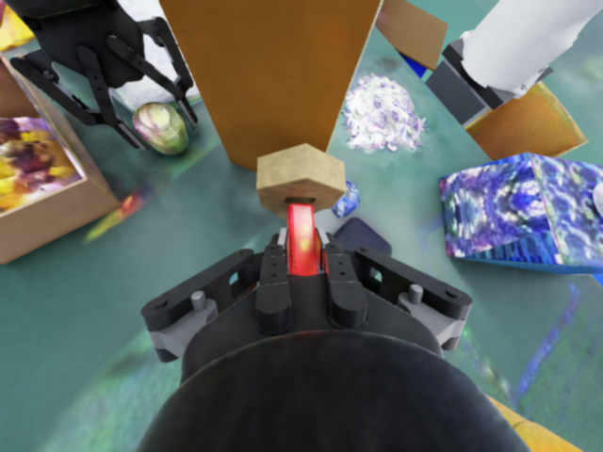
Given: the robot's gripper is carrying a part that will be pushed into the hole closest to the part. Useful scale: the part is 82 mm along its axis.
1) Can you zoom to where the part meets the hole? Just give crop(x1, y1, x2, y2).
crop(230, 170, 360, 300)
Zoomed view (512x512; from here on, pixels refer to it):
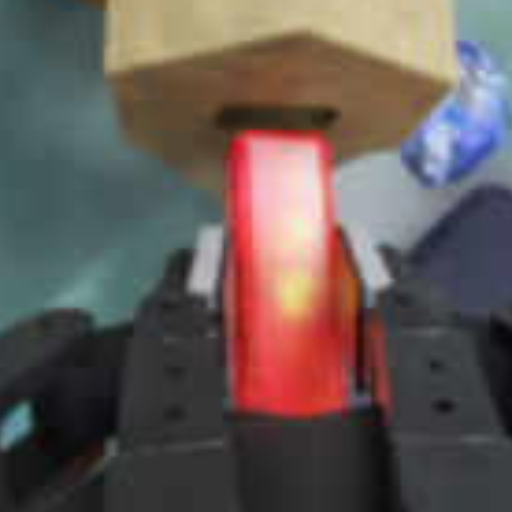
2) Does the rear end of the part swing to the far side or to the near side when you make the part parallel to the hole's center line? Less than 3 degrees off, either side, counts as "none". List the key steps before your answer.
If it were straight, the part would be seen about 70° from end-on
It's seen about 69° from end-on
Its rear end leans 70 - 69 = 1° to the near side, so its leading end points to the far side
Answer: none
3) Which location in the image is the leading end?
(277, 134)
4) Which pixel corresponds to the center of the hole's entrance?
(275, 118)
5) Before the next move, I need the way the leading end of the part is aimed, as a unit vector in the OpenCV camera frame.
[-0.04, -0.97, 0.25]
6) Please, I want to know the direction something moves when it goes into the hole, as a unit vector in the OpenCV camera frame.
[-0.03, -0.97, 0.23]
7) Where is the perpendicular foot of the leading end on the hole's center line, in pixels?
(275, 128)
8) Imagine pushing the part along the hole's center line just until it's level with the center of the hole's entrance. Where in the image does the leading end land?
(276, 125)
